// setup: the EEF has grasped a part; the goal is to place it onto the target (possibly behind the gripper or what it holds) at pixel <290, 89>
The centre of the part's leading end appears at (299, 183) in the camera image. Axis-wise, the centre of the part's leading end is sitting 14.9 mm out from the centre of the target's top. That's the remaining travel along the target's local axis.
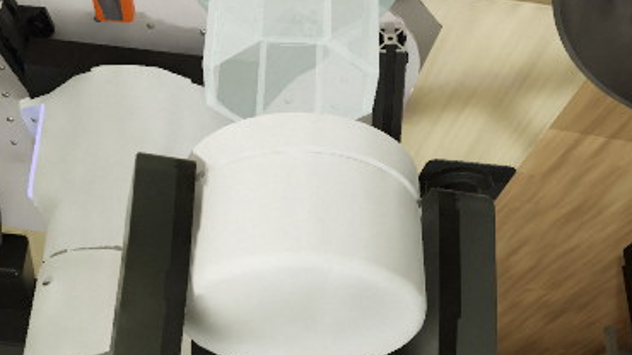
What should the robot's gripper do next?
Tilt the part's rear end 5° to the far side, pivoting on its leading end. Move the part 2 mm left. Then guide it straight on.
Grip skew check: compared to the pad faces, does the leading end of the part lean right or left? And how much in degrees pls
right, 1°
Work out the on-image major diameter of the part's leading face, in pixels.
236 px
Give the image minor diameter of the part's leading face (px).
132 px
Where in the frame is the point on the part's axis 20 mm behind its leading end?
(296, 321)
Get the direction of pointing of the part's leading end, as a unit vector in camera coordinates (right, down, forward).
[0.03, -0.81, 0.58]
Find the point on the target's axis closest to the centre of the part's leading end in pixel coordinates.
(286, 182)
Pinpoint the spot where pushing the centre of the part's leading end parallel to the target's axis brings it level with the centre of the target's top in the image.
(302, 90)
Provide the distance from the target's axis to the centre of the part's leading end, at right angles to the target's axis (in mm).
2 mm
